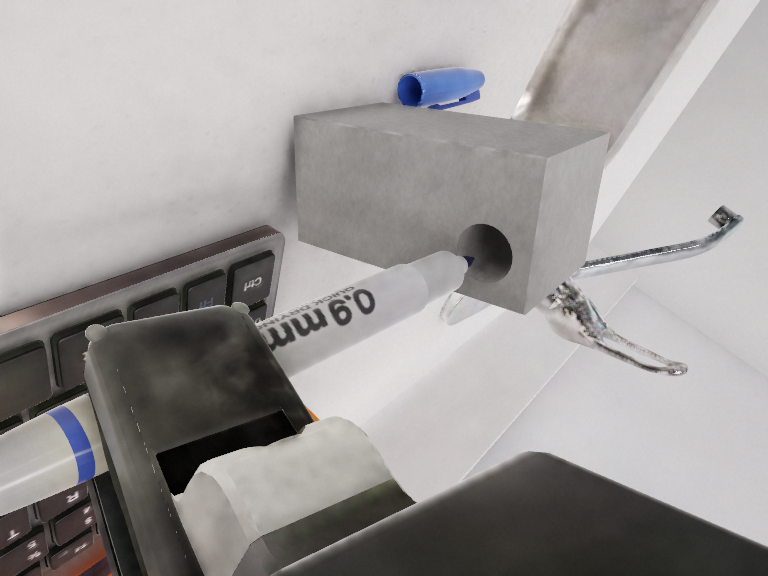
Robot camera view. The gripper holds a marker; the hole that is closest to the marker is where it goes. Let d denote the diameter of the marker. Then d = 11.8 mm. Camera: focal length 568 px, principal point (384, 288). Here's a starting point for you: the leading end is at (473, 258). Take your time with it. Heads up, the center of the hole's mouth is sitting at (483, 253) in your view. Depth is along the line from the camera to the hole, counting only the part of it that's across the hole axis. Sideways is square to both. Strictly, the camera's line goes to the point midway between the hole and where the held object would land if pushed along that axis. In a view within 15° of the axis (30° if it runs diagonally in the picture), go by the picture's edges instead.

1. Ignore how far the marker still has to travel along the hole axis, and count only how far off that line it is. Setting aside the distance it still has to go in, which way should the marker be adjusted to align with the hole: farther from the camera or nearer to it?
Farther

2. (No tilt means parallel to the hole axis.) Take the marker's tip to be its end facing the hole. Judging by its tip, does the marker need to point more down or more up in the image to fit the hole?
up

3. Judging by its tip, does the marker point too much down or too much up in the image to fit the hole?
down

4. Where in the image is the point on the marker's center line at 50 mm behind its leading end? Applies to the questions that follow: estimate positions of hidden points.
(347, 316)

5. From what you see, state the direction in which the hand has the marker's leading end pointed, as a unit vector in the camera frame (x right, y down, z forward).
[0.62, -0.27, 0.74]

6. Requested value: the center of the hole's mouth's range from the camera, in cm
15.9 cm

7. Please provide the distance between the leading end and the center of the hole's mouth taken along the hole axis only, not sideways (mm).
8.1 mm

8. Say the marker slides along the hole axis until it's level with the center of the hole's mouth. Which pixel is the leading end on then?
(488, 249)

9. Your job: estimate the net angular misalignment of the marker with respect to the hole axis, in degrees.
4°
